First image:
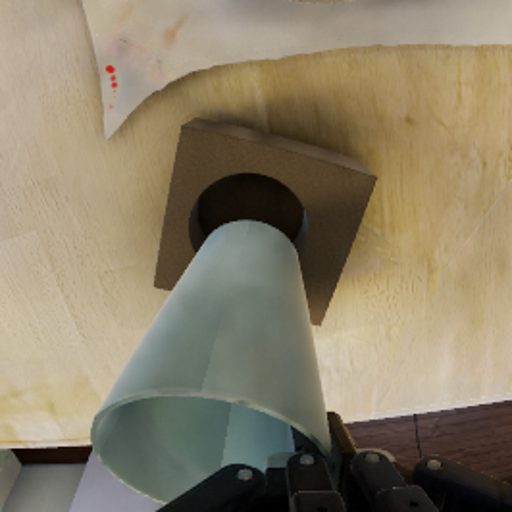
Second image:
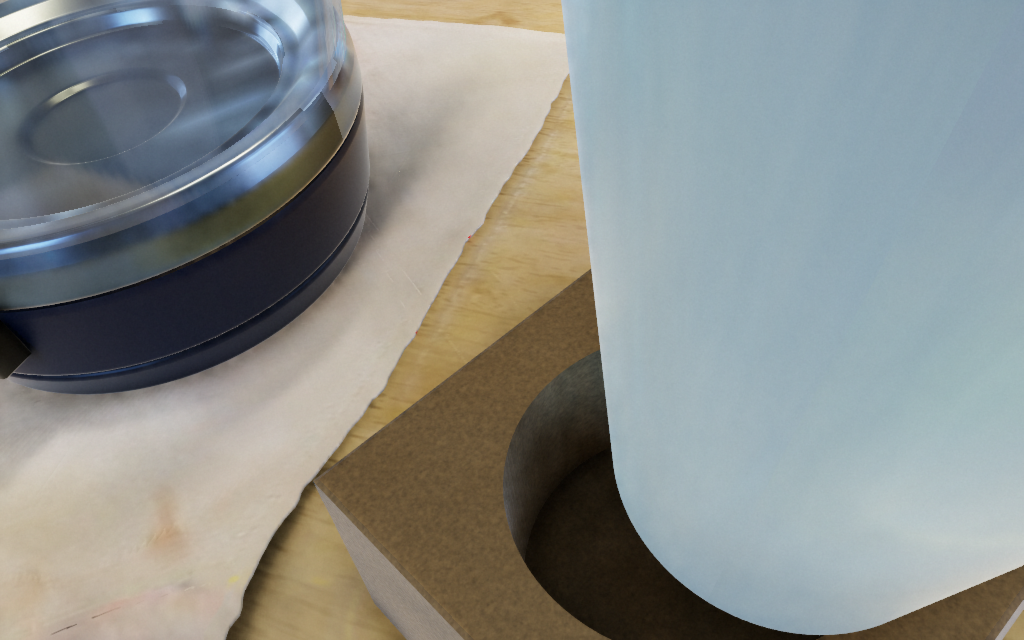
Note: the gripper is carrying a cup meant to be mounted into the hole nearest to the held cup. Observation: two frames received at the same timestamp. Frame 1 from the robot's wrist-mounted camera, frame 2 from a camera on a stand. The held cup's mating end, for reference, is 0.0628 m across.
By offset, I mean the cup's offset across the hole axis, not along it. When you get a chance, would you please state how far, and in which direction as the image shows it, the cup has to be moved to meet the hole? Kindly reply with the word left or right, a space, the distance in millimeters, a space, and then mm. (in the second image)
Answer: left 14.1 mm
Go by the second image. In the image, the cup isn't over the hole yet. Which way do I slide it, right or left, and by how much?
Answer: Left, 14.1 mm
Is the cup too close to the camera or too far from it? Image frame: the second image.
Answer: Too close
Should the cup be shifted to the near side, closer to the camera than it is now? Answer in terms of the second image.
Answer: No
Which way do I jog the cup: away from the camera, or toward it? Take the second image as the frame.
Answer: away
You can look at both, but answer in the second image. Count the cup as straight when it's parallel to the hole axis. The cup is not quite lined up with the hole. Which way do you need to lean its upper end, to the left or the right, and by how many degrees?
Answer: To the left, 8°
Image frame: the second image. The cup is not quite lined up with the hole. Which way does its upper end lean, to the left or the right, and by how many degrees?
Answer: To the right, 8°
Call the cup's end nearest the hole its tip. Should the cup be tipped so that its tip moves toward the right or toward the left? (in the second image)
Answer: Its tip should move toward the right.
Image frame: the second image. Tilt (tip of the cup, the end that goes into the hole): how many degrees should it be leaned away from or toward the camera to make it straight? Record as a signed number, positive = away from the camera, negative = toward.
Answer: -7°
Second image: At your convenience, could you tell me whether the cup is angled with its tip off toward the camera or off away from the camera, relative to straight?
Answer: Away
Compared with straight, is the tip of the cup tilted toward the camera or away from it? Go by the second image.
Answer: The tip is tilted 7° away from the camera.
